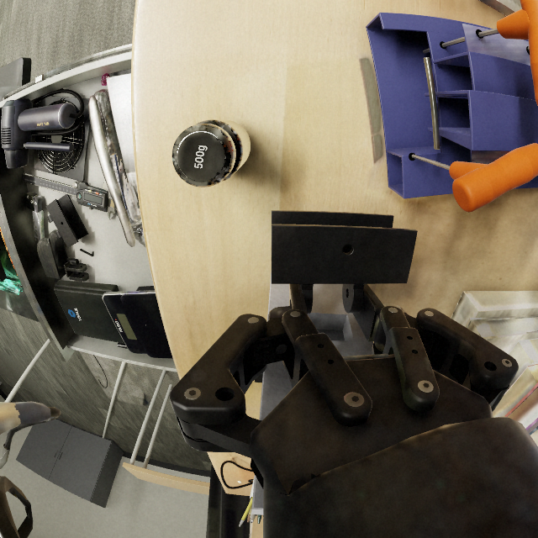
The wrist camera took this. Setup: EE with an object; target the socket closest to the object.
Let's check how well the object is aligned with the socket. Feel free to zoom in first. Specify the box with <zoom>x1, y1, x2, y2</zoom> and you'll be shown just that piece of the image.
<zoom>200, 160, 420, 380</zoom>
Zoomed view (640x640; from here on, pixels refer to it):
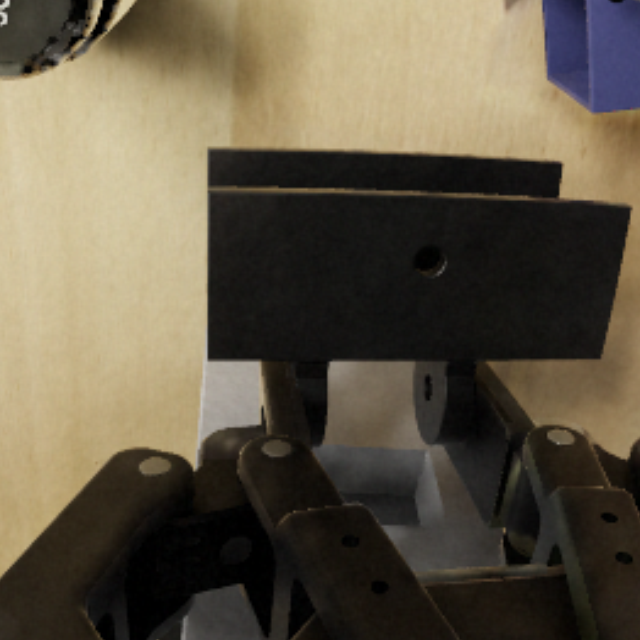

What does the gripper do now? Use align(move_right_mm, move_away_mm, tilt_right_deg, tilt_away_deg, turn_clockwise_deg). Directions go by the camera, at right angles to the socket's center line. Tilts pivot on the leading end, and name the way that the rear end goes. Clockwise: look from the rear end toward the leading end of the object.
align(0.4, -2.3, 5, -5, 2)

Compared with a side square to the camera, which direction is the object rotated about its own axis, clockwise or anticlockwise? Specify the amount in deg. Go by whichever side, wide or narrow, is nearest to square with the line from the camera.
14° anticlockwise

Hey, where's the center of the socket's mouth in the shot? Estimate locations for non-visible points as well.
(358, 483)

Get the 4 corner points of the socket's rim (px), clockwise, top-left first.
(273, 441), (428, 450), (448, 527), (276, 520)

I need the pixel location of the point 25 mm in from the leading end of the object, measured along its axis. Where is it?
(381, 331)

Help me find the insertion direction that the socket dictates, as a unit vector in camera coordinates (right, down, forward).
[-0.06, 0.85, 0.52]

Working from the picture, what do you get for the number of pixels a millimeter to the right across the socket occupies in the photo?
4.5

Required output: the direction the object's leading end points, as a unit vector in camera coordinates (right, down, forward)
[0.00, 0.91, 0.42]

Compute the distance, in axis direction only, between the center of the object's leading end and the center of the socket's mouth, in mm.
11.4

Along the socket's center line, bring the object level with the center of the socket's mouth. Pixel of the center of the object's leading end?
(358, 476)

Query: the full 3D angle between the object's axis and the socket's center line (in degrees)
7

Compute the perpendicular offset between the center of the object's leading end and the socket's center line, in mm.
2.3
